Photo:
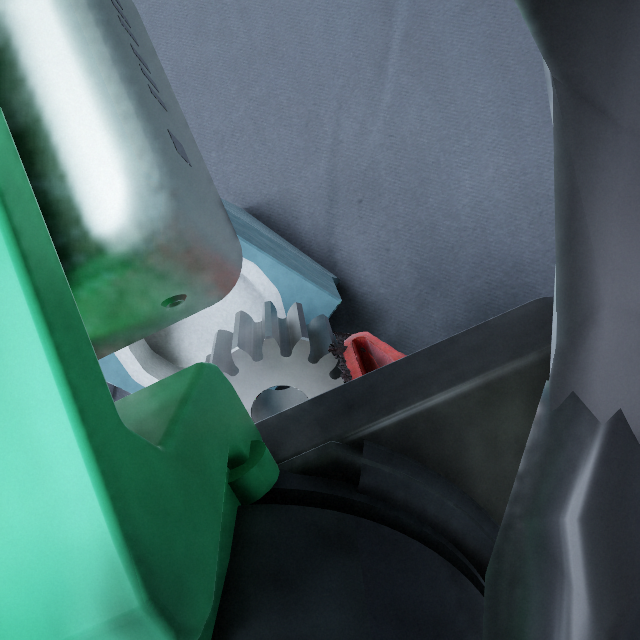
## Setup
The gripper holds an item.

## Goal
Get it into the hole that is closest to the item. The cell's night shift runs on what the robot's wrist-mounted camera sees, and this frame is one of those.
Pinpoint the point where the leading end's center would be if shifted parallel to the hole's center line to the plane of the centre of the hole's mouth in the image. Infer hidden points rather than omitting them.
(275, 339)
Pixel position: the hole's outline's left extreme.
(123, 327)
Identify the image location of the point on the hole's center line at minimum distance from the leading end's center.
(194, 356)
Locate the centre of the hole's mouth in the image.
(199, 329)
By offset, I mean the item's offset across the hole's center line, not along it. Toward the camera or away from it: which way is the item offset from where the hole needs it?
Away
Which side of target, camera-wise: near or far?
Far.
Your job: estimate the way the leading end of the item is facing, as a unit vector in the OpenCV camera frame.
[-0.10, -0.38, 0.92]
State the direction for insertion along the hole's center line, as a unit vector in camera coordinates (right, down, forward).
[-0.12, -0.40, 0.91]
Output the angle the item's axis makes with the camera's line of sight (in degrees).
27 degrees
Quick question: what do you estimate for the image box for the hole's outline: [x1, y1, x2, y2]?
[123, 260, 271, 392]
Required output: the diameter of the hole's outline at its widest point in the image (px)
148 px
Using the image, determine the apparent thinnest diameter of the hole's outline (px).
131 px
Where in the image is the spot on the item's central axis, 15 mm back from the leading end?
(280, 392)
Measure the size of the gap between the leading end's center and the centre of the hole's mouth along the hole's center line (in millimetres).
19.2 mm
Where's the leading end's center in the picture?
(278, 367)
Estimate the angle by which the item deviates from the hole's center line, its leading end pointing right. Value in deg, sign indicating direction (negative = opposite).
1
